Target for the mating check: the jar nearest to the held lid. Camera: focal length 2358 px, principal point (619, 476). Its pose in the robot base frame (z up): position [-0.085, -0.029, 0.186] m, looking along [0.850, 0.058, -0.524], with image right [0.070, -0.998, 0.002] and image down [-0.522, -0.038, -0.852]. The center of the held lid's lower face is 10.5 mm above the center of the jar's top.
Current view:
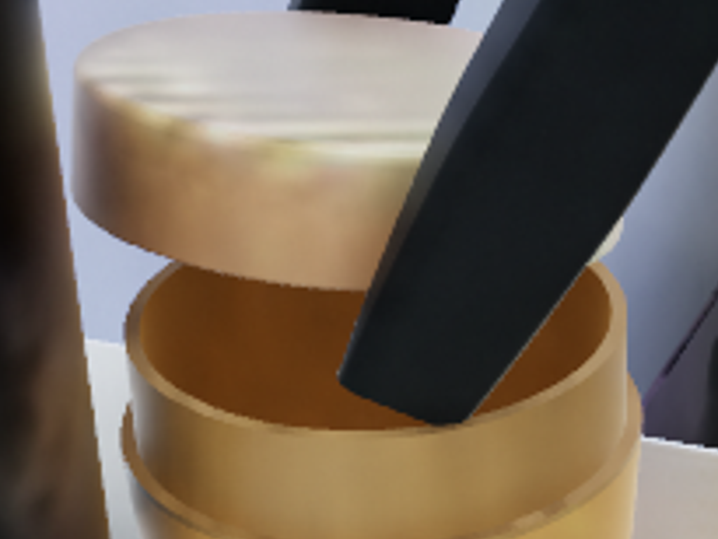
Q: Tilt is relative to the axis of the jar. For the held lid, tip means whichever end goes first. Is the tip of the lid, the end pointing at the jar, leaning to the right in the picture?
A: No

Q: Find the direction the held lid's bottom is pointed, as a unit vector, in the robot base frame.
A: [-0.16, 0.09, -0.98]

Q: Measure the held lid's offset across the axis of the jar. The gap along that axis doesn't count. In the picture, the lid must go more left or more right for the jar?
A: More right

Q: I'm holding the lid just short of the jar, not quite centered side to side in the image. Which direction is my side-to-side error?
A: Leftward.

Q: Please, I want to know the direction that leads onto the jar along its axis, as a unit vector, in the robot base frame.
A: [0.00, 0.00, -1.00]

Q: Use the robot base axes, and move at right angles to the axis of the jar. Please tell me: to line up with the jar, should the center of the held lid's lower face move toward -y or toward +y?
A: -y

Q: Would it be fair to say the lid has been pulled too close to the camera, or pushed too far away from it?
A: pushed

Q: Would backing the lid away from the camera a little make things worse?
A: Yes

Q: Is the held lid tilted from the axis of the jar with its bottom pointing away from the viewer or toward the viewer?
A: toward

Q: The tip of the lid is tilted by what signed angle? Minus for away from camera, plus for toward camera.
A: +8°

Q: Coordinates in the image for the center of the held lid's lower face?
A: (350, 203)

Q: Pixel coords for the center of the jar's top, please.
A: (377, 311)

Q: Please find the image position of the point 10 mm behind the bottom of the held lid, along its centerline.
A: (354, 129)

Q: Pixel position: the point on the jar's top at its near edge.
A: (385, 439)

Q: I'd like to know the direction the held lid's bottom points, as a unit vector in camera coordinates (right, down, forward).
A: [-0.11, 0.92, 0.39]

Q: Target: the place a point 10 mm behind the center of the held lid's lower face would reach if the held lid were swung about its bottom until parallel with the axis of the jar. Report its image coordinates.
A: (345, 132)

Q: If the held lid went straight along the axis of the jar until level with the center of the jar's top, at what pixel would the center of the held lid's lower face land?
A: (354, 273)
